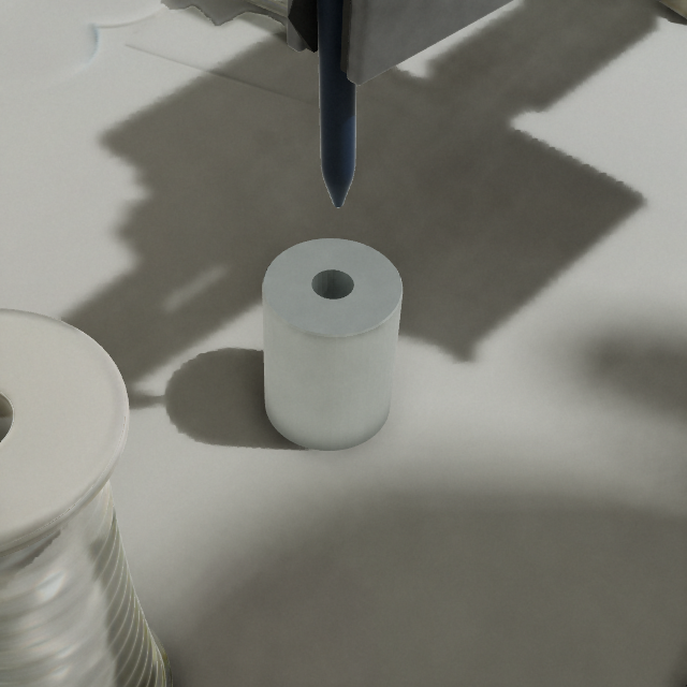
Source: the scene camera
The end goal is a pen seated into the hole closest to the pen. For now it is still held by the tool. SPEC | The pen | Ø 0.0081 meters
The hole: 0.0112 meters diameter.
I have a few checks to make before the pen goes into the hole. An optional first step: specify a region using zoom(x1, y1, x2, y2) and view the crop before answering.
zoom(180, 10, 510, 340)
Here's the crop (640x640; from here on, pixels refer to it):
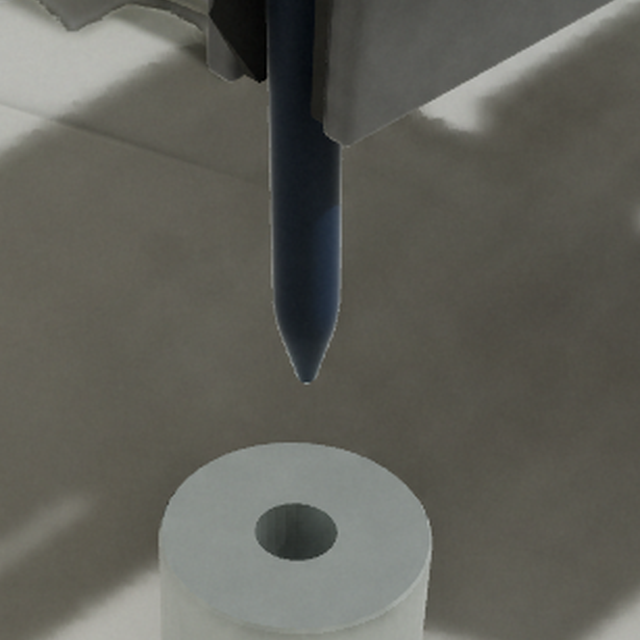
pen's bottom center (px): [306, 384]
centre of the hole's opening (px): [296, 531]
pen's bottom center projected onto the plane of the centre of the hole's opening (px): [299, 547]
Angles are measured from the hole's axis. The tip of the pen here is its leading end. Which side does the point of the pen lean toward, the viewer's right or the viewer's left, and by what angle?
The viewer's right, 2°
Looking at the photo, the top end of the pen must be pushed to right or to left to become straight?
right
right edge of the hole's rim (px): [337, 533]
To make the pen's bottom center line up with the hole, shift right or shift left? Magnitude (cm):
0.05 cm left
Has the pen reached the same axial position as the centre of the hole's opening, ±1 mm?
no
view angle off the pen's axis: 47°
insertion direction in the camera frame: [-0.04, 0.68, 0.73]
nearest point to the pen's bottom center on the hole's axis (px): [303, 368]
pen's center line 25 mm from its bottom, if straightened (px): [314, 220]
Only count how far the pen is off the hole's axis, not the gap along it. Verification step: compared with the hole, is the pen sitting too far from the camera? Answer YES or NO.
NO
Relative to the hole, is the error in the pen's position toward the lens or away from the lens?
Toward the lens
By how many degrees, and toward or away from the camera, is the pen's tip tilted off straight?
4 degrees, away from the camera.
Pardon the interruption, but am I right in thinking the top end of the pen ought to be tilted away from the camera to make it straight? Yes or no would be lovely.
Yes
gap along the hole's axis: 2.87 cm
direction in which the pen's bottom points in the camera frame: [0.00, 0.64, 0.77]
